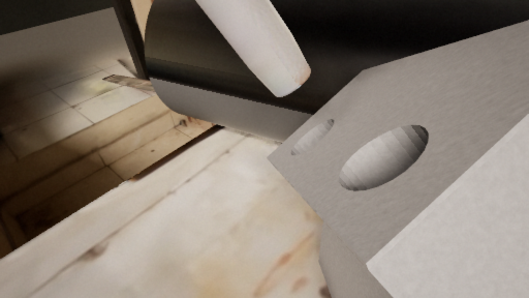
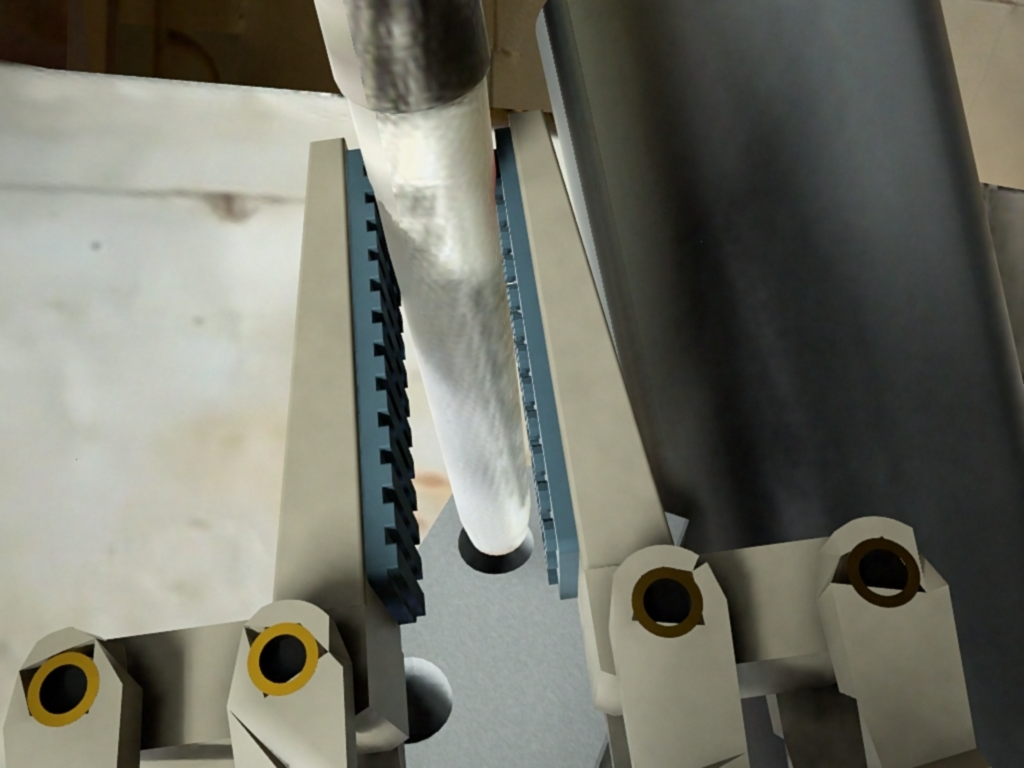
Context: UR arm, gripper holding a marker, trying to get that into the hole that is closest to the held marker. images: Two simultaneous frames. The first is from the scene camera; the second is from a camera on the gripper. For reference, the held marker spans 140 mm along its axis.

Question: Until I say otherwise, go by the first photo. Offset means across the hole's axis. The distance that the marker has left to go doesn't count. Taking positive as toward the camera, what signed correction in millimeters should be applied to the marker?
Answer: -7.4 mm
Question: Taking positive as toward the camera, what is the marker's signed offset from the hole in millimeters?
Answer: +7.4 mm
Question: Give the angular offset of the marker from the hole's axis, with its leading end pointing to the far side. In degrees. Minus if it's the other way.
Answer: 11.7
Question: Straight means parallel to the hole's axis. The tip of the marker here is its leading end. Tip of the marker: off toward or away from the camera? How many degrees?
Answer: Away, 11.7°
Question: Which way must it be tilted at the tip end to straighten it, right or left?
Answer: right
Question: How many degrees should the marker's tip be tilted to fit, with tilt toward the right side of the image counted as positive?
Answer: 2.4°
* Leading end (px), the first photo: (293, 85)
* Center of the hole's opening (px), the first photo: (311, 137)
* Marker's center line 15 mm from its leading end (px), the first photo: (262, 43)
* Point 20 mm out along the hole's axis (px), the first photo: (272, 91)
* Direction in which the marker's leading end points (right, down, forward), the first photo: [0.61, 0.69, 0.38]
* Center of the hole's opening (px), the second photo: (494, 540)
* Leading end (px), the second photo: (497, 528)
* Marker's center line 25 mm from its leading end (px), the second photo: (486, 470)
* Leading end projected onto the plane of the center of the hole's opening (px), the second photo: (497, 575)
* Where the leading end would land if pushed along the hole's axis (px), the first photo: (330, 130)
